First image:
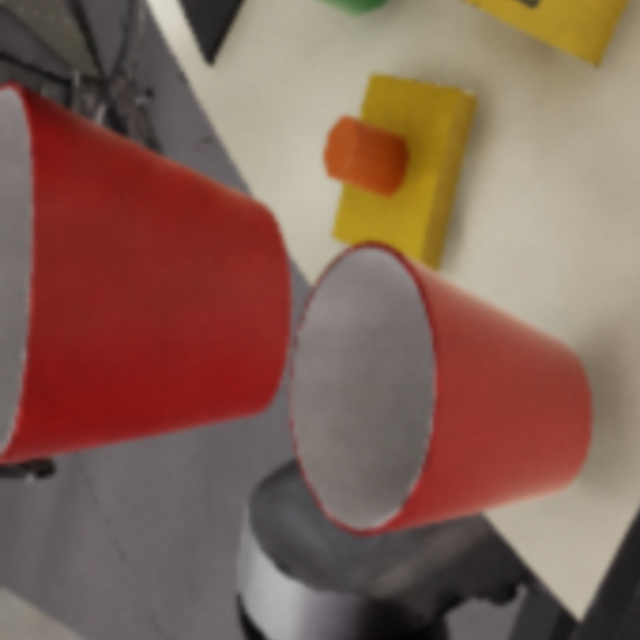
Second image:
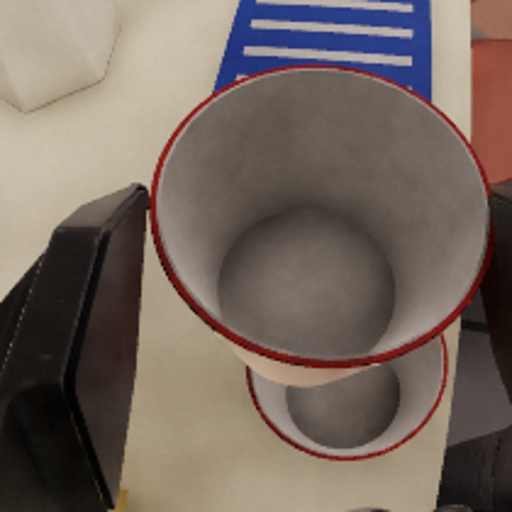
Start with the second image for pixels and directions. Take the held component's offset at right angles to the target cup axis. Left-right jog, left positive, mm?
-11.0 mm
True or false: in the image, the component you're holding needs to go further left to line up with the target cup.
False
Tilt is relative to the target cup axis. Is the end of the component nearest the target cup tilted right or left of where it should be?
left
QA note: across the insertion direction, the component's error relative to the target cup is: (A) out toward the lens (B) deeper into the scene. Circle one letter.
B
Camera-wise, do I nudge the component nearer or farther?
nearer
